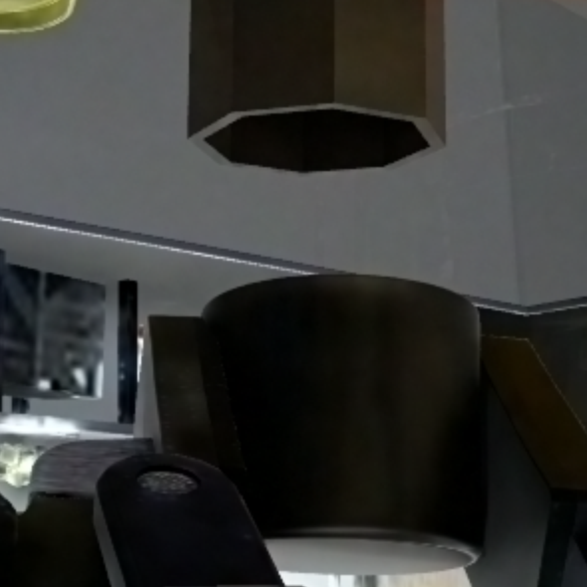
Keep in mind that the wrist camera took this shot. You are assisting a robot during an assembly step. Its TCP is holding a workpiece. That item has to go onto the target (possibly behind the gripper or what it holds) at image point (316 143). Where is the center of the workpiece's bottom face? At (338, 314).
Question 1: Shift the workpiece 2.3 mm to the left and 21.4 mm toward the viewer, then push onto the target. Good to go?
Not yet. Tilt the workpiece's tail end 7 degrees away from the viewer, pivoting on its leading end. Then make that move, and slide it straight on.
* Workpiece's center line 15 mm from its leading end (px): (337, 449)
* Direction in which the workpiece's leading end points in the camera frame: [0.05, -0.95, 0.32]
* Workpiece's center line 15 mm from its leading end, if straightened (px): (338, 452)
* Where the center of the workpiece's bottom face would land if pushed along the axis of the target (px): (338, 196)
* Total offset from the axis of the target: 21.5 mm
